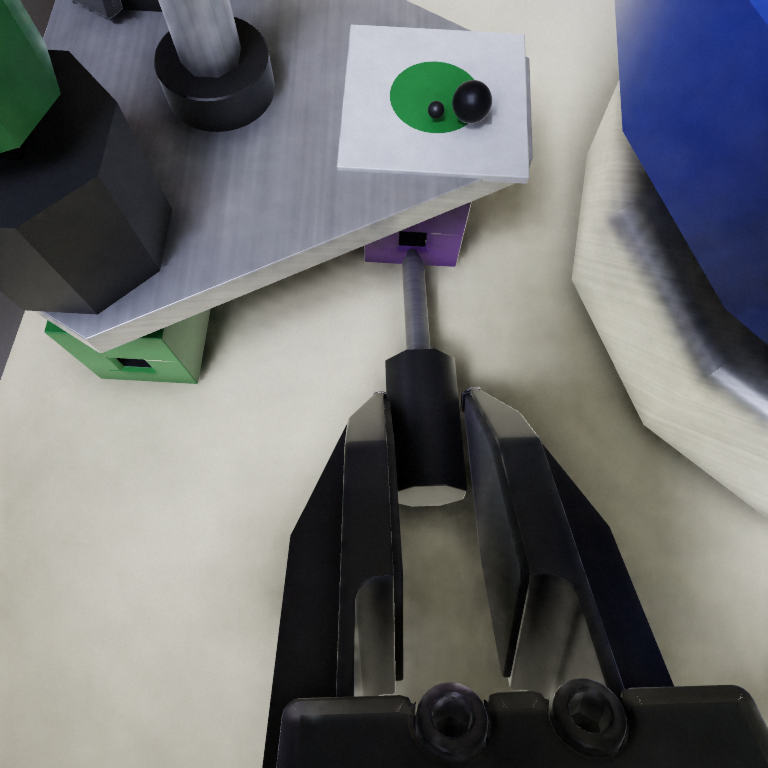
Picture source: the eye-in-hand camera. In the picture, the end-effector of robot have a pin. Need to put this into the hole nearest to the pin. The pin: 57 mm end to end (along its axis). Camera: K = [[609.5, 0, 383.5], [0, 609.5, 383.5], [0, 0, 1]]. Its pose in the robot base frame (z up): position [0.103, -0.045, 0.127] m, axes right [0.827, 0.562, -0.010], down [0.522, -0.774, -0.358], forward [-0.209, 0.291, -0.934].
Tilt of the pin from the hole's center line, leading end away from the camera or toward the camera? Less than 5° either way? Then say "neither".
Away

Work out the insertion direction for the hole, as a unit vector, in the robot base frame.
[-0.51, 0.86, 0.02]

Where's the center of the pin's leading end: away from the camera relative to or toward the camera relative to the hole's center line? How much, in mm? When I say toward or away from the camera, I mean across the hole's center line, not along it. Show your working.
Leading end at [411, 250], hole at [412, 240]
Gap along the axis ≈ 1.4 mm
Pushed straight in, it lands at [412, 244]
Its miss has a component of 4.0 px away from the camera
Scale that way ≈ 2.46 px/mm
Offset = 4.0 / 2.46 = 1.6 mm
So: Away, 1.6 mm

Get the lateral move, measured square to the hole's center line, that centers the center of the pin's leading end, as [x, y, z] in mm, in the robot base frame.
[0.1, 0.0, 1.6]

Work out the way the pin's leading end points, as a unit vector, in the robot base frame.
[-0.59, 0.81, -0.09]

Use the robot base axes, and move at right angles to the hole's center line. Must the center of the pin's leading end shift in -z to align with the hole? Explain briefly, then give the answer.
Move right ≈ 0.1 mm, along [0.86, 0.51, 0.00]
Move away from the camera ≈ -1.6 mm, along [-0.01, 0.02, -1.00]
z: 0.1 × 0.0 + -1.6 × -1.0 = 1.6 mm
So: No

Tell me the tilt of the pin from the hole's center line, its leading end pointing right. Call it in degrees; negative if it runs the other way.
-5

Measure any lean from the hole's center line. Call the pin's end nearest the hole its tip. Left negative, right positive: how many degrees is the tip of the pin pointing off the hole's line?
-5°
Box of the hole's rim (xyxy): [398, 232, 427, 249]
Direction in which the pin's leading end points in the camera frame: [-0.03, -0.90, 0.44]
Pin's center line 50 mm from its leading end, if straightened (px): [400, 467]
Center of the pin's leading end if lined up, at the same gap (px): [412, 246]
